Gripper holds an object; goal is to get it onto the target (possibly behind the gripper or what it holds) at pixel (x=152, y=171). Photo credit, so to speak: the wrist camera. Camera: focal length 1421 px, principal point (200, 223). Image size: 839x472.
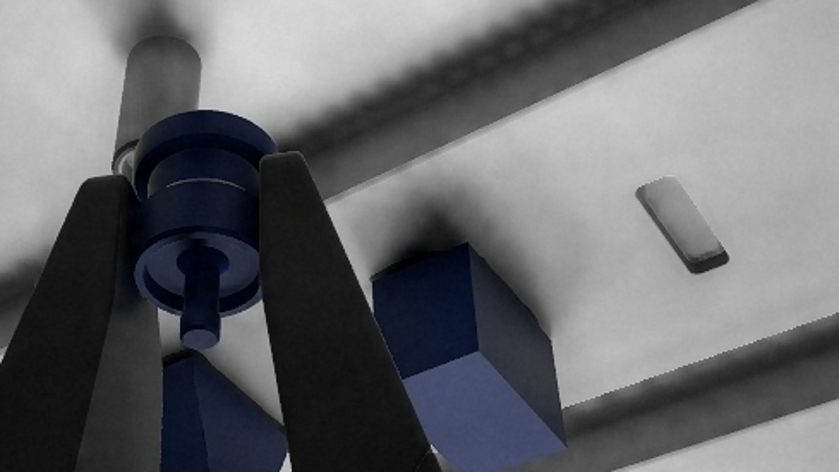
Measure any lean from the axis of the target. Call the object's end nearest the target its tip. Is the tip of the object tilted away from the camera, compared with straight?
No

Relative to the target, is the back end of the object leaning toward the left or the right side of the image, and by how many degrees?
Toward the right side, 2 degrees

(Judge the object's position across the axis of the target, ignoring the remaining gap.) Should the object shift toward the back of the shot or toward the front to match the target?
Toward the back

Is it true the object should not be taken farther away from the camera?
No

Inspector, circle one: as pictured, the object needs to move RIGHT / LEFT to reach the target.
Left

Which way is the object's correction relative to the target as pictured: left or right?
Left

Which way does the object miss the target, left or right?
right
